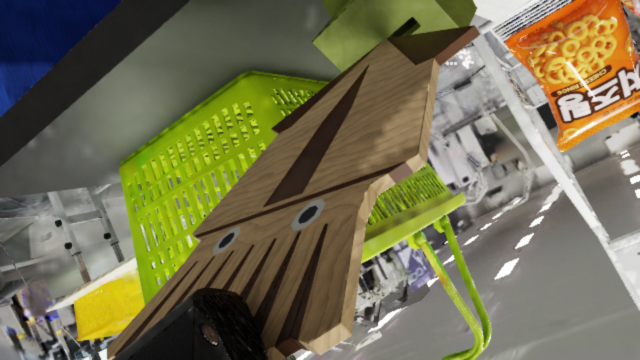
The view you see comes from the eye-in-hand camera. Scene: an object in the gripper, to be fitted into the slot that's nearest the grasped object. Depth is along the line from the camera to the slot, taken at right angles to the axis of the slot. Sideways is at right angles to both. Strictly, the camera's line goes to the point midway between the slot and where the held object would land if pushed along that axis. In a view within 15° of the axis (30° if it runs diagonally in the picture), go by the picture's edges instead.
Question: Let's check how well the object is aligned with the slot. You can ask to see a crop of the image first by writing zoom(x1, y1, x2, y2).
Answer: zoom(200, 0, 520, 320)
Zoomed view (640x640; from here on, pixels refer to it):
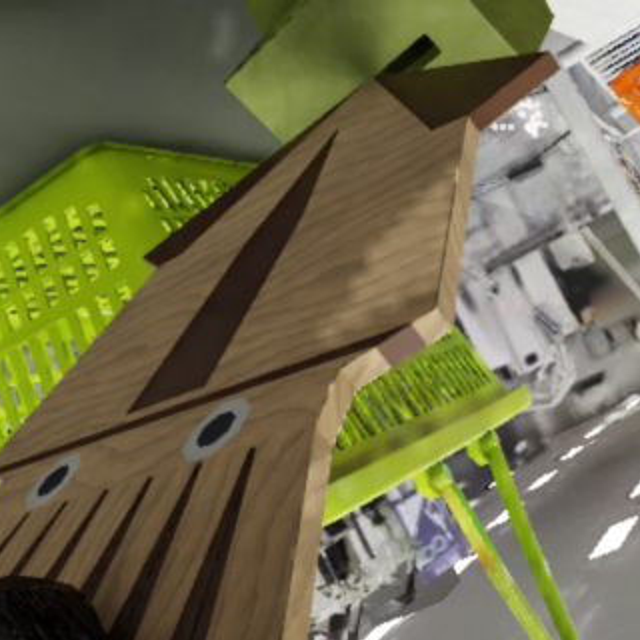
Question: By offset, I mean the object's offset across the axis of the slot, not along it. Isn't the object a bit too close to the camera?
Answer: Yes
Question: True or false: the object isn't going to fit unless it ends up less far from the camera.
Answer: False
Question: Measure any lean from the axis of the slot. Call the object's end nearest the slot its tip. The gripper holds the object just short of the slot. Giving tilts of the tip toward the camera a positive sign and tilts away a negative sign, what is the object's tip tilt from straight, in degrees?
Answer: +2°
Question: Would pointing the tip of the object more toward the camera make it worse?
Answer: Yes
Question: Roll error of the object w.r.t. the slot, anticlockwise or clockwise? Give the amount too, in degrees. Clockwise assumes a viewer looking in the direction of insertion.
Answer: 10° clockwise
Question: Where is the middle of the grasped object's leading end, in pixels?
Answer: (376, 84)
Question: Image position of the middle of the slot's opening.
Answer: (374, 92)
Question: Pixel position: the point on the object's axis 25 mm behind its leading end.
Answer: (345, 133)
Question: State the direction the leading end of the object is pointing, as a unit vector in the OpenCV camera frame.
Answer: [0.39, -0.66, 0.64]
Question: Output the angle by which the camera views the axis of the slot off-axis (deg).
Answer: 33
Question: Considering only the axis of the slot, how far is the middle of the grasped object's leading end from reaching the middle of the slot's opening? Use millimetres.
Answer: 2.2 mm
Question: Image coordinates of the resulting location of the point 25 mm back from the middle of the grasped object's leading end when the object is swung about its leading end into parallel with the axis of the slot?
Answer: (346, 131)
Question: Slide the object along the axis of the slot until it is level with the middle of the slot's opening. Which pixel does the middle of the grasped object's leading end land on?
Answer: (379, 80)
